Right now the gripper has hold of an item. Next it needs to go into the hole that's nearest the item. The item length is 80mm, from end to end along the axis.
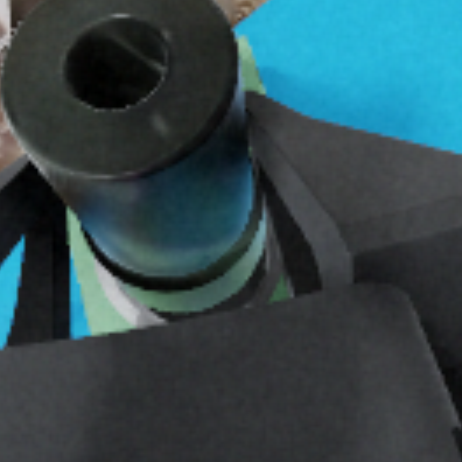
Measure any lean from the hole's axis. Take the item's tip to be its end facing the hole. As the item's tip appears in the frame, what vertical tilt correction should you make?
Tip tilted up

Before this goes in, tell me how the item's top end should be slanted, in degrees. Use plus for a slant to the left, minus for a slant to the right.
-2°

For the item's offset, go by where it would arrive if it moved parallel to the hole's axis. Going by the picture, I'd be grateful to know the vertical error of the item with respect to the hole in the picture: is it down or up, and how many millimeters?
Up, 2.1 mm

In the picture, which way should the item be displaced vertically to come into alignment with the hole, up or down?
Down

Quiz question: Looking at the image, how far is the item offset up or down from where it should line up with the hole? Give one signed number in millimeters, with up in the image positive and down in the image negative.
+2.1 mm
